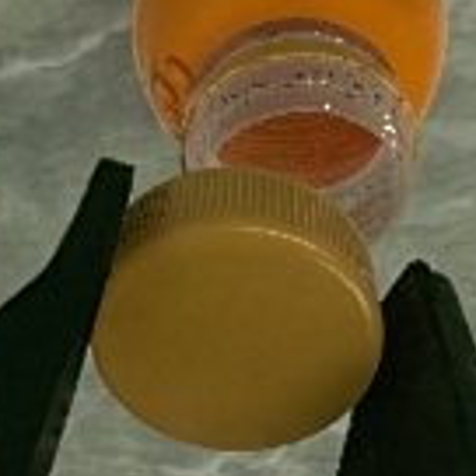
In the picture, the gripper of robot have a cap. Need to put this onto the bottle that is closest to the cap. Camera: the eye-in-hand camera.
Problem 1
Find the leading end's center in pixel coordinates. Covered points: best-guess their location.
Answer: [234, 285]
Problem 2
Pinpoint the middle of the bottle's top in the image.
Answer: [302, 193]
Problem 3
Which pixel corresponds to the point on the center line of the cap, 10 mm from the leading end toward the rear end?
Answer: [233, 332]
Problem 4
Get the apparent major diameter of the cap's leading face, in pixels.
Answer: 277 px
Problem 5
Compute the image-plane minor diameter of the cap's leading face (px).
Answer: 226 px
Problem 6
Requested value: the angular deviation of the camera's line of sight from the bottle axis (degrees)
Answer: 39°
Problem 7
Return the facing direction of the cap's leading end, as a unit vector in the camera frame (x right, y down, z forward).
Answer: [0.07, -0.40, 0.91]
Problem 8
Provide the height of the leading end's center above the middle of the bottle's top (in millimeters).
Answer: 18.2 mm
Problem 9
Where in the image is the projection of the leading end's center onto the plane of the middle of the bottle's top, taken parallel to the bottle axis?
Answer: [234, 205]
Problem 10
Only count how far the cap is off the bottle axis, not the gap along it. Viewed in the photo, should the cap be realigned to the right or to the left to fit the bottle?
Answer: Right
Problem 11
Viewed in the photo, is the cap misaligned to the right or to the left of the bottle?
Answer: Left
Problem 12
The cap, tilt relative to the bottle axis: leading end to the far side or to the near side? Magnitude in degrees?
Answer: far side, 7°
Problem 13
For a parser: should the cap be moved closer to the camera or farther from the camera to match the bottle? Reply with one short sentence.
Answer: It should be moved closer to the camera.
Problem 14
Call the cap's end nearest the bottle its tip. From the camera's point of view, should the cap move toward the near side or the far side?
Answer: Toward the near side.
